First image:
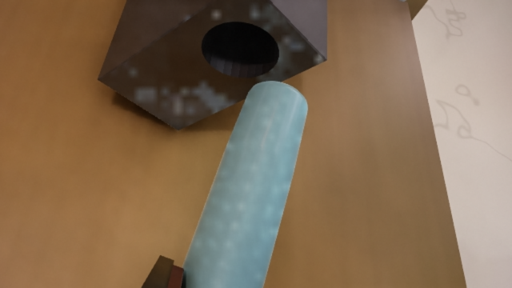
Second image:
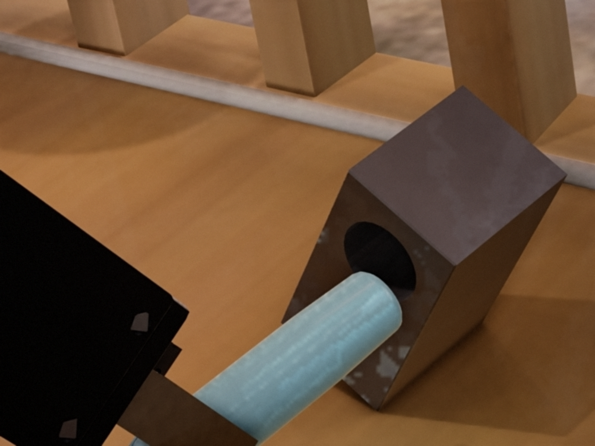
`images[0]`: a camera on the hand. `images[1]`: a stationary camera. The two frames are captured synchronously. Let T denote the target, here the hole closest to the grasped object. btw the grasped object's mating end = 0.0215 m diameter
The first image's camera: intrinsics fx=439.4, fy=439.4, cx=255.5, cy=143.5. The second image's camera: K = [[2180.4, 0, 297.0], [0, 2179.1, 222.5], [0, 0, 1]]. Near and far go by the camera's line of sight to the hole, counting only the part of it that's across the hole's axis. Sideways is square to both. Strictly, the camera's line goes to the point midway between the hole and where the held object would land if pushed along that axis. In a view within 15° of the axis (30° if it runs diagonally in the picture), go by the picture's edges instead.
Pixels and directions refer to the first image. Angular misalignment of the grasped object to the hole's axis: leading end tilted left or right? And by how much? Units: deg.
11° right
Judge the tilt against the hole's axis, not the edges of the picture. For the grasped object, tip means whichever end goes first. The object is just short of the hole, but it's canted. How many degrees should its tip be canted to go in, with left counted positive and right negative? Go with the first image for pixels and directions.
+11°
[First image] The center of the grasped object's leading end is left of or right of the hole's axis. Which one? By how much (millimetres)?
14.6 mm right
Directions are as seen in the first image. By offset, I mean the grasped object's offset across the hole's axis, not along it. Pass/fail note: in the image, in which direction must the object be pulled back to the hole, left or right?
Left
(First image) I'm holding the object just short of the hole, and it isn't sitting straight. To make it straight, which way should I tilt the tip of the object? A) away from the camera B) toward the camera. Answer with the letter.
A
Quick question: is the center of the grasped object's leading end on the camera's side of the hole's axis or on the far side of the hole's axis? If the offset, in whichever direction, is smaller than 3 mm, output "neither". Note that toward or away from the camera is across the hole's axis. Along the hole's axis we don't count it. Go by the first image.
neither
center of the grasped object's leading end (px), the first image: (279, 96)
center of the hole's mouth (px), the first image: (240, 51)
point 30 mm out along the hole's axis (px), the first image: (229, 124)
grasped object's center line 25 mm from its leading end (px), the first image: (258, 163)
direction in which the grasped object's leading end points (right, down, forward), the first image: [0.28, -0.85, 0.44]
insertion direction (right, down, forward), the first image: [0.09, -0.84, 0.53]
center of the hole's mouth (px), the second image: (379, 262)
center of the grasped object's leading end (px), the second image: (382, 296)
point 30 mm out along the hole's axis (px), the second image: (312, 315)
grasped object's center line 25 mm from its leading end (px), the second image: (316, 348)
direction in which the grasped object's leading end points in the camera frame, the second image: [0.73, -0.55, 0.41]
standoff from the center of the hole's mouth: 16.1 mm
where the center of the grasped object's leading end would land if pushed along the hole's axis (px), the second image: (417, 267)
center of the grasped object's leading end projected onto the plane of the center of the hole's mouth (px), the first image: (282, 59)
